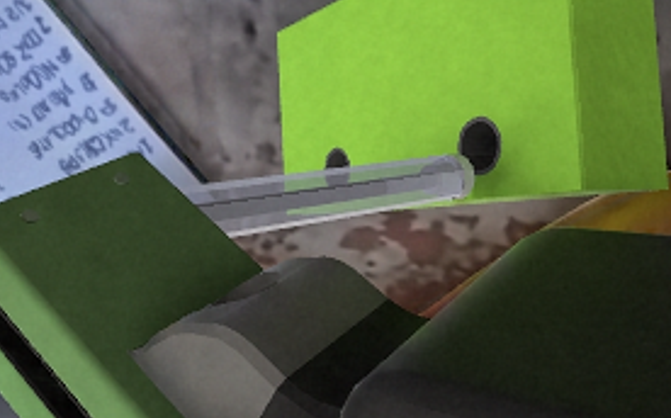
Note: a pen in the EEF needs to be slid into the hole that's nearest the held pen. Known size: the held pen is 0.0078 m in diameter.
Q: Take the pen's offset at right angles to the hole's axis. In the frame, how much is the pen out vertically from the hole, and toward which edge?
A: 5.2 mm, toward the bottom edge
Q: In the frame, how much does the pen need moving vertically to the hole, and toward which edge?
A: 5.2 mm, toward the top edge
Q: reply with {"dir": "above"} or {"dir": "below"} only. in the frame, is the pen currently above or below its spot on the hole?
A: {"dir": "below"}
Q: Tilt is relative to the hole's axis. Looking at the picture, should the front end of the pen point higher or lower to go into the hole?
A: lower
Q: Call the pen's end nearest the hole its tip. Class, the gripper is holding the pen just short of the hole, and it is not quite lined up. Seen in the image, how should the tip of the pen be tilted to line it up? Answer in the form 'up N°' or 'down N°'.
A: down 5°
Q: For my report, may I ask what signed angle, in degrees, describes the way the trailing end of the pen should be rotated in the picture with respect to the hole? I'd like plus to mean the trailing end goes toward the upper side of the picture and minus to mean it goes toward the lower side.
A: +5°
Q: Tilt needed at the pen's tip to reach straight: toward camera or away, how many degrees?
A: Toward, 6°
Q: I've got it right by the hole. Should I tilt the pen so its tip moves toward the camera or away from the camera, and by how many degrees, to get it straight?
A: Tip toward the camera, 6°
